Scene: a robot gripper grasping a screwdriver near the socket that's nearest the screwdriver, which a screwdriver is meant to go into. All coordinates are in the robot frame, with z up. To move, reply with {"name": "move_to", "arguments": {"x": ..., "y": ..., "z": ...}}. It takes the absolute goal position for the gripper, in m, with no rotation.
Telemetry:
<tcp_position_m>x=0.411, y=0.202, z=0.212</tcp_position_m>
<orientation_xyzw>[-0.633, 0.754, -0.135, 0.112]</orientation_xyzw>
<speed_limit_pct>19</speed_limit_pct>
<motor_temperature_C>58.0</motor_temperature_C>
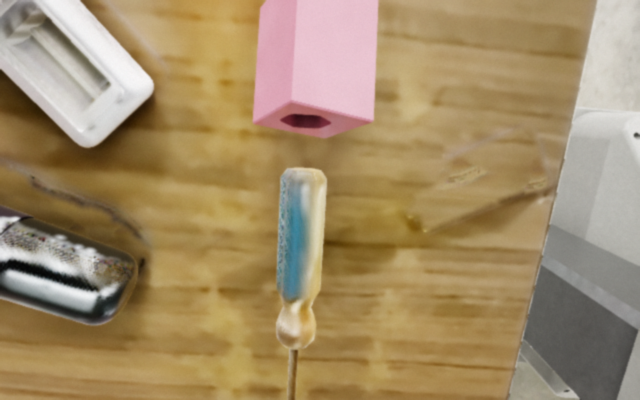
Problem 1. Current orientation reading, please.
[-0.633, 0.754, -0.135, 0.112]

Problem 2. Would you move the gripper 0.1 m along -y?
{"name": "move_to", "arguments": {"x": 0.411, "y": 0.102, "z": 0.212}}
